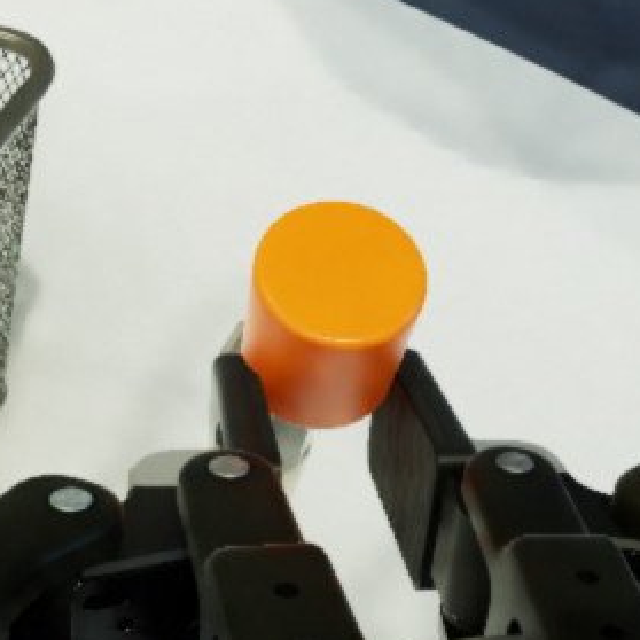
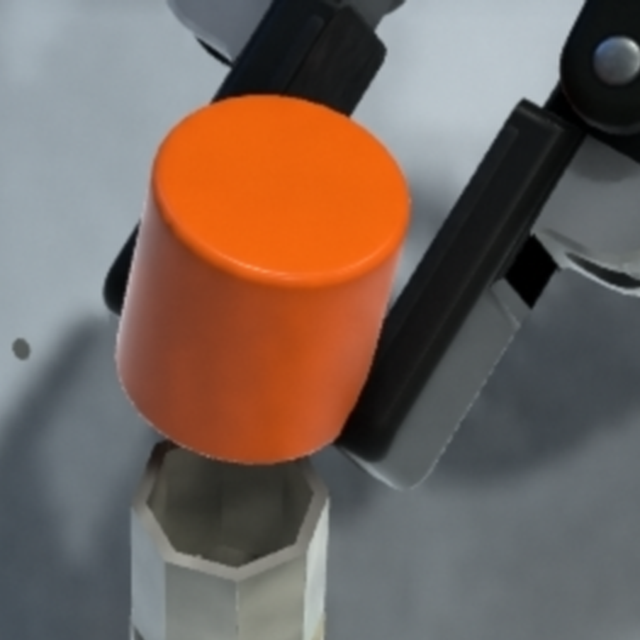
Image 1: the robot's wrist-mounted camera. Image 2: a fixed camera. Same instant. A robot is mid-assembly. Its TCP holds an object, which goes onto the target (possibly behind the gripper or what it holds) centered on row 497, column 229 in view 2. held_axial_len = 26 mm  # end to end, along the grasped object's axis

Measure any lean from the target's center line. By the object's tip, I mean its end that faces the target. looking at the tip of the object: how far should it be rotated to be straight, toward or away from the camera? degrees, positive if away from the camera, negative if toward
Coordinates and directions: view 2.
+7°
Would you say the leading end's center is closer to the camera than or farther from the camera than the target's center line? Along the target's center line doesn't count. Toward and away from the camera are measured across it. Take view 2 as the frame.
farther
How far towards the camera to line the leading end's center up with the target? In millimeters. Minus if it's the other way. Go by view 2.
8.9
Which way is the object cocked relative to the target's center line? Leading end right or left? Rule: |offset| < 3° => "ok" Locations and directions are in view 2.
left
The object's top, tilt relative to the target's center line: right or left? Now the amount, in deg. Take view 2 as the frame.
right, 8°
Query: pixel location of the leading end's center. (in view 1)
x=317, y=361
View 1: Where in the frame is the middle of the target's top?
x=278, y=356
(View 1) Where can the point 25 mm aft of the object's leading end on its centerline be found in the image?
x=340, y=274
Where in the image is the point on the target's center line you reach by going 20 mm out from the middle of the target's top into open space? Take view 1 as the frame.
x=296, y=274
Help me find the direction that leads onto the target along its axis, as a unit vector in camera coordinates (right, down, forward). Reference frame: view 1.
[-0.03, 0.69, 0.72]
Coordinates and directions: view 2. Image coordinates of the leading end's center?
x=239, y=372
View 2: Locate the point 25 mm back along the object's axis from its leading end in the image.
x=280, y=195
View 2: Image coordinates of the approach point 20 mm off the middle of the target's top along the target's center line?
x=232, y=378
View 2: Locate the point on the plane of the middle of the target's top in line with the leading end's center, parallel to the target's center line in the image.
x=237, y=421
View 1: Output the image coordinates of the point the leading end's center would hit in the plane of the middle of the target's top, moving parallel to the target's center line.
x=308, y=394
